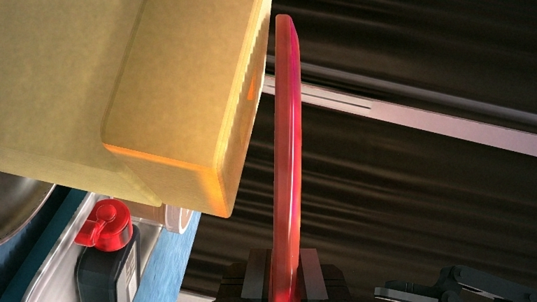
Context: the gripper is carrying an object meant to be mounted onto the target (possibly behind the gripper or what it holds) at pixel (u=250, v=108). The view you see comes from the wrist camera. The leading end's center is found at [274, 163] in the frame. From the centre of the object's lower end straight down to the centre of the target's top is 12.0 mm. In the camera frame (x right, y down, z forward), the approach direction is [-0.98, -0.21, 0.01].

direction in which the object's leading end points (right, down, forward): [-1.00, -0.01, 0.01]
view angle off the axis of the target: 87 degrees
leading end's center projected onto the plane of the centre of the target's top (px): [239, 155]

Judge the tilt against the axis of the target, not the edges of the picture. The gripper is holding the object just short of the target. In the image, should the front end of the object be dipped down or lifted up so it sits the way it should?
up

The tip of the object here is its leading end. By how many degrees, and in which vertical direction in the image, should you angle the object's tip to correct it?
11° up

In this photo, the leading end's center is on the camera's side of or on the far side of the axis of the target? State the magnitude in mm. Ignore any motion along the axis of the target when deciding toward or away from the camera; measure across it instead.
Can't tell exactly from this view: probably between 10.0 mm to the camera's side and 10.0 mm to the far side. A closer look or another angle would help.

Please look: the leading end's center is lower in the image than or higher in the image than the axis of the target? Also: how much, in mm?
lower, 16.8 mm

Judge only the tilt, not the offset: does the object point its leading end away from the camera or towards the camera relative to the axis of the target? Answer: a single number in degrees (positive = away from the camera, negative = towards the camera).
0
